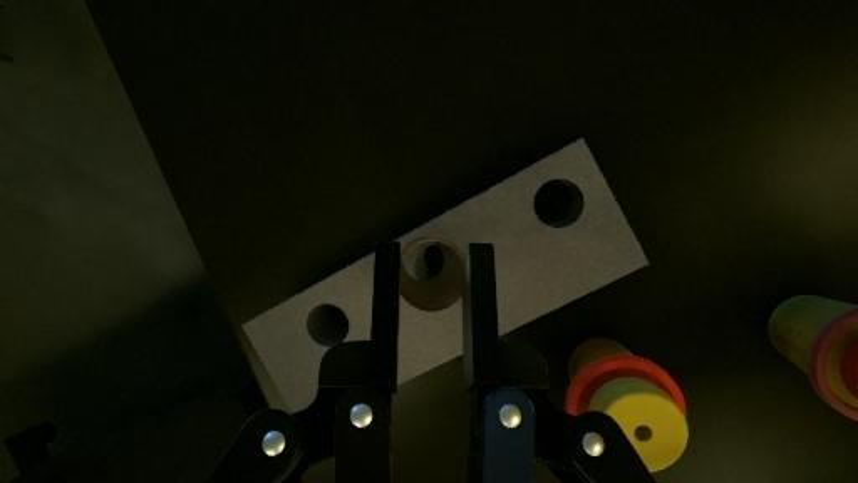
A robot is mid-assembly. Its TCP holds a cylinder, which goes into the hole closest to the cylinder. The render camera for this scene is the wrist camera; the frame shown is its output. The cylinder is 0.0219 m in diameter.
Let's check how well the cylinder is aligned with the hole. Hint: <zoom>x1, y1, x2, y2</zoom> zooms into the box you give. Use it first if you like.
<zoom>340, 190, 510, 360</zoom>
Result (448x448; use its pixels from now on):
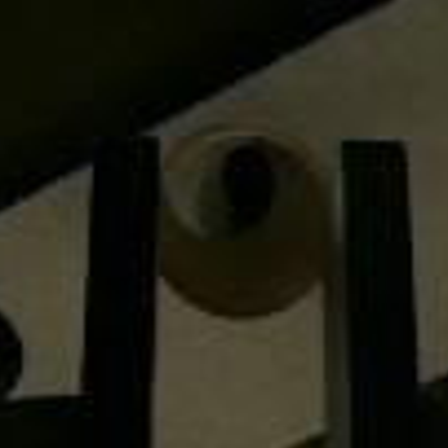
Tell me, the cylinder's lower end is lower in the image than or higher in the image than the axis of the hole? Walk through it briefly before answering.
Leading end at [220, 184], hole at [256, 204]
Gap along the axis ≈ 10.8 mm
Pushed straight in, it lands at [229, 175]
Its miss has a component of 28.6 px toward the top of the picture
Scale that way ≈ 5.18 px/mm
Offset = 28.6 / 5.18 = 5.5 mm
Answer: Higher
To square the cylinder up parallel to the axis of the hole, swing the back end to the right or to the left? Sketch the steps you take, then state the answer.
Leading end at [220, 184]
50 mm back along its center line: [231, 202]
If it were straight, that would be at [165, 241]
The difference has a component of 64.0 px to the right
At about 7.03 px/mm, that's 64.0 / 7.03 = 9.1 mm
Its back end leans asin(9.1 / 50) = 10° that way, so its leading end points to the left
Answer: Left
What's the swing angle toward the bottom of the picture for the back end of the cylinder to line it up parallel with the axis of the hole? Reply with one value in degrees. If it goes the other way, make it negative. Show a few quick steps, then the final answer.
Leading end at [220, 184]
50 mm back along its center line: [231, 202]
If it were straight, that would be at [165, 241]
The difference has a component of 39.1 px toward the top of the picture
At about 6.95 px/mm, that's 39.1 / 6.95 = 5.6 mm
Its back end leans asin(5.6 / 50) = 6° that way, so its leading end points toward the bottom of the picture
Answer: 6
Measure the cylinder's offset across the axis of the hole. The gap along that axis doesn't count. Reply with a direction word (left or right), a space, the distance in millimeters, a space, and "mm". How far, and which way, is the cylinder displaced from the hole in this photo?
left 5.3 mm
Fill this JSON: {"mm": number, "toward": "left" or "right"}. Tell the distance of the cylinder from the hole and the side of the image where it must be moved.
{"mm": 5.3, "toward": "right"}
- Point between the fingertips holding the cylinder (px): [246, 172]
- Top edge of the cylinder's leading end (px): [220, 124]
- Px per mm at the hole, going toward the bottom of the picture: 5.2
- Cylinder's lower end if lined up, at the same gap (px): [249, 215]
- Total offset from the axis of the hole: 7.6 mm
